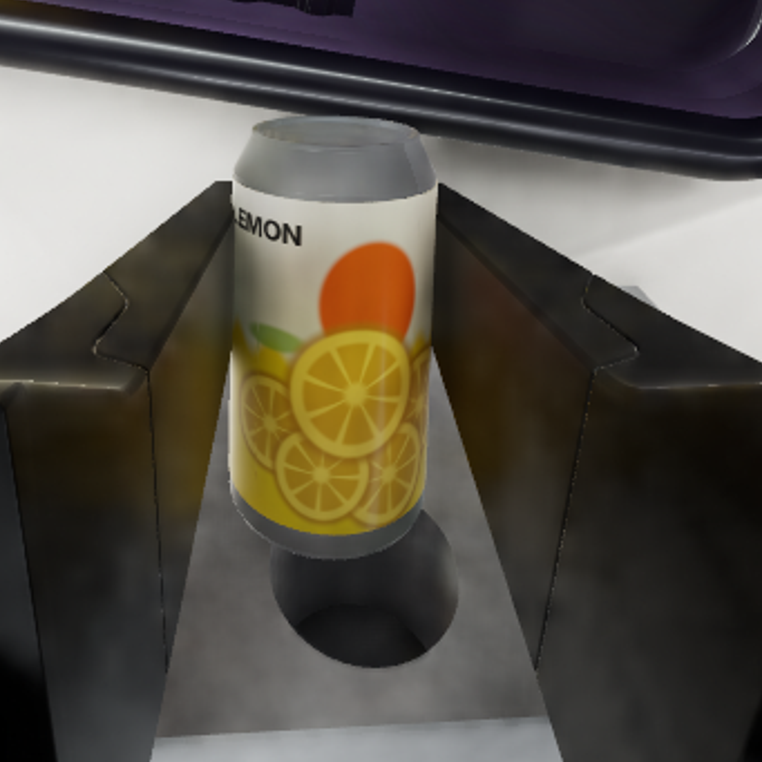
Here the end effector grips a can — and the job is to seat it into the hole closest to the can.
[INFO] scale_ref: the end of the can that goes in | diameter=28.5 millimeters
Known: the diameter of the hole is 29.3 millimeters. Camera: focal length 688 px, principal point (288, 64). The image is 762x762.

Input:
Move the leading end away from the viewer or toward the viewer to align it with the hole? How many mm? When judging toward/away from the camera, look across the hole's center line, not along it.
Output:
away, 2.5 mm

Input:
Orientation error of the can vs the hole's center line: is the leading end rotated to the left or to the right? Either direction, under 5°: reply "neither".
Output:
neither

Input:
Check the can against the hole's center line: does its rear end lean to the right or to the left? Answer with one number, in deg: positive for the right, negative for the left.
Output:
-1

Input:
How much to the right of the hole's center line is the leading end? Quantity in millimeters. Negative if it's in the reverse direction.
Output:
-5.9

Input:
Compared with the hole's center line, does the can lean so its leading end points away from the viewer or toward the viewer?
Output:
toward

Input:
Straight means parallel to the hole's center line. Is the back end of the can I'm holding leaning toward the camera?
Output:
No.
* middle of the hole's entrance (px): (362, 563)
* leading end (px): (326, 485)
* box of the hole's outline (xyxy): [269, 483, 459, 667]
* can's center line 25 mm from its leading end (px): (330, 320)
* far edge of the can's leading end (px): (330, 427)
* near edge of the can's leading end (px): (319, 563)
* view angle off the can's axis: 54°
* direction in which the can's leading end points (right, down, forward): [-0.02, 1.00, 0.09]
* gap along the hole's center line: 16.7 mm
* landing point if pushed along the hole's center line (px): (323, 574)
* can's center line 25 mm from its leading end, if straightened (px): (330, 337)
